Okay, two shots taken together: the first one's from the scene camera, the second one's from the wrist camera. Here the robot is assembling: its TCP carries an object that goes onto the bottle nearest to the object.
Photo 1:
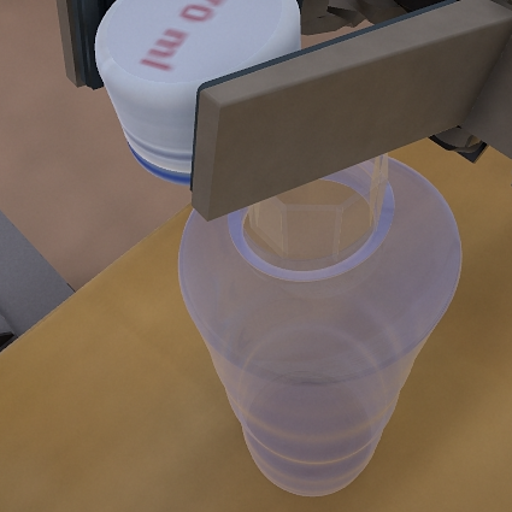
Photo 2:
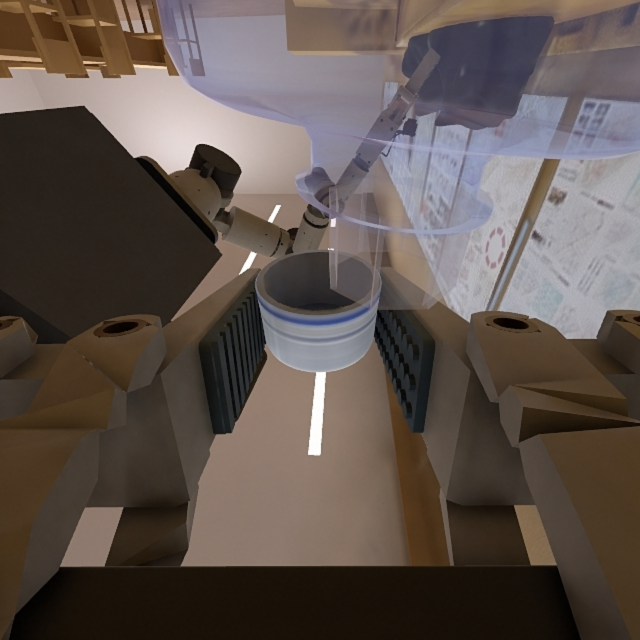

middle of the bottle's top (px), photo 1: (315, 154)
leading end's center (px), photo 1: (212, 116)
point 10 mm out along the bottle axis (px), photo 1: (316, 115)
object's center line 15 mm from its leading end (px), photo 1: (198, 49)
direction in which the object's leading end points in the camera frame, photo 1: [0.19, 0.45, 0.87]
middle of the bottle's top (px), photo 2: (388, 275)
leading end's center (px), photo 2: (318, 277)
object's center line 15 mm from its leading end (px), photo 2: (319, 320)
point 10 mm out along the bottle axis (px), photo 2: (383, 310)
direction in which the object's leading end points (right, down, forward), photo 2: [-0.02, -0.78, -0.63]
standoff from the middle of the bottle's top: 6.9 mm
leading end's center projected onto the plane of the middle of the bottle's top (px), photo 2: (317, 253)
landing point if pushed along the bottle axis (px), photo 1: (217, 141)
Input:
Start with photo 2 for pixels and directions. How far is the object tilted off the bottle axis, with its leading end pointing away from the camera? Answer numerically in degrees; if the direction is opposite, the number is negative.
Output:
-1
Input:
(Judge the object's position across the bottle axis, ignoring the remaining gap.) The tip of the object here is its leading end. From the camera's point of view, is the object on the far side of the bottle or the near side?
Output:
The far side
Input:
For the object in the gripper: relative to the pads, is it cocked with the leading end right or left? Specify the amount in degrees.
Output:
0 degrees
